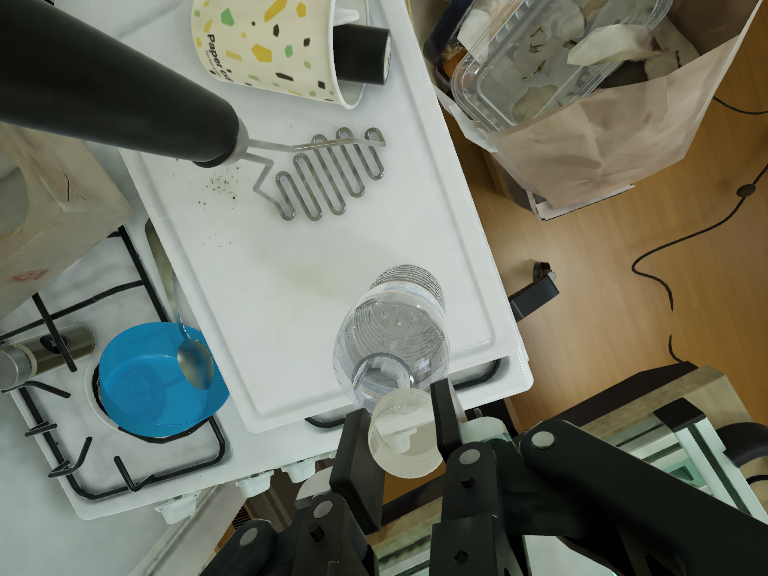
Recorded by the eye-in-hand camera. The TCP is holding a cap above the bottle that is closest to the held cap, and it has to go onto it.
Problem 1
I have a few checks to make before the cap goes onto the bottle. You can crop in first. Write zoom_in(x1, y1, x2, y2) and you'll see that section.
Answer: zoom_in(330, 270, 550, 490)
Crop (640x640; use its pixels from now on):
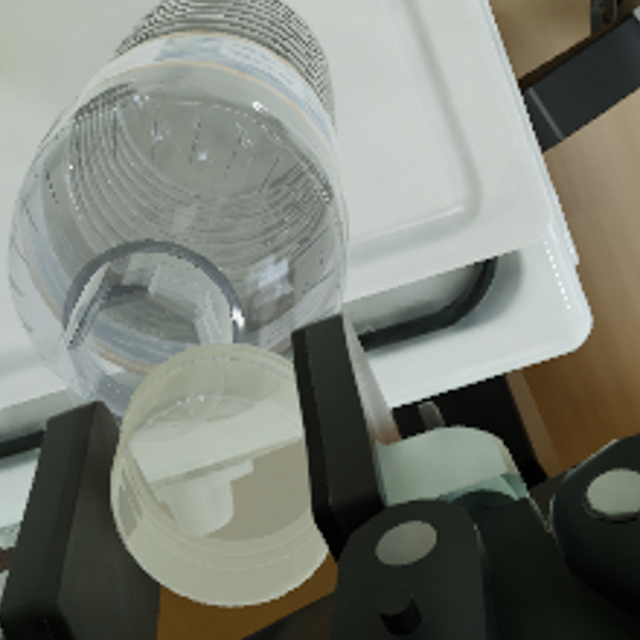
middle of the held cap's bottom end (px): [229, 447]
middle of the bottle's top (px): [143, 360]
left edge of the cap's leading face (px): [122, 422]
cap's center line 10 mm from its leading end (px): [225, 488]
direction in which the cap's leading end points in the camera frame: [0.12, -0.12, 0.99]
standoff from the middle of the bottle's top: 20.4 mm
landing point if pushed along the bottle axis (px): [238, 372]

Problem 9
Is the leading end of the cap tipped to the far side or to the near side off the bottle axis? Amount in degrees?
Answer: 3.6° to the far side

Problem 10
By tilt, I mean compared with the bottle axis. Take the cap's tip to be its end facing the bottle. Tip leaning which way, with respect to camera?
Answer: Away from the camera.
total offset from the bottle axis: 13.8 mm
